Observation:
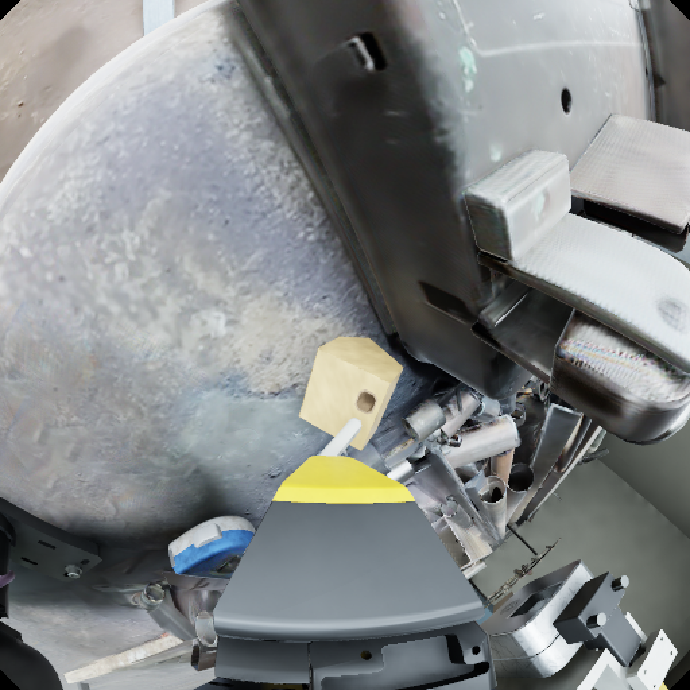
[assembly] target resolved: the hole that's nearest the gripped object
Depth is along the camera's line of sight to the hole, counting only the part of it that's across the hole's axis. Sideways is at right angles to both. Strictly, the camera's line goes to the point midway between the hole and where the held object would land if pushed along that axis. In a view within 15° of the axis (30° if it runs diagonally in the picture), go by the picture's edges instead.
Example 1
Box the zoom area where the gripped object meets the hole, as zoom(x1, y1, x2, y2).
zoom(290, 340, 430, 480)
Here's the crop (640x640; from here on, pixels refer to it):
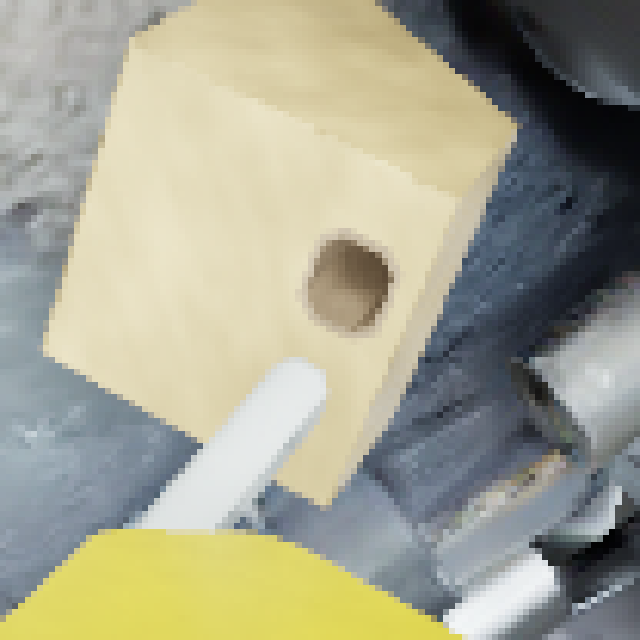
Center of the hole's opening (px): [348, 285]
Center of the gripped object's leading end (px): [307, 380]
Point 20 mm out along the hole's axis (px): [273, 368]
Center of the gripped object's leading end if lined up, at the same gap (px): [251, 392]
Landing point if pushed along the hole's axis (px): [398, 272]
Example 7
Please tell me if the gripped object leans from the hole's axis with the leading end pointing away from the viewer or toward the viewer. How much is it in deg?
17.0 degrees toward
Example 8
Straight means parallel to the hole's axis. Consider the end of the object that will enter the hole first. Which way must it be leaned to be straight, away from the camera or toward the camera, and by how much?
Away from the camera, 17.0°
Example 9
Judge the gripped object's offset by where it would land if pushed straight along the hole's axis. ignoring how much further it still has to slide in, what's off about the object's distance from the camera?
it's too close
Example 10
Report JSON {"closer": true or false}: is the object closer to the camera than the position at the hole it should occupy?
{"closer": true}
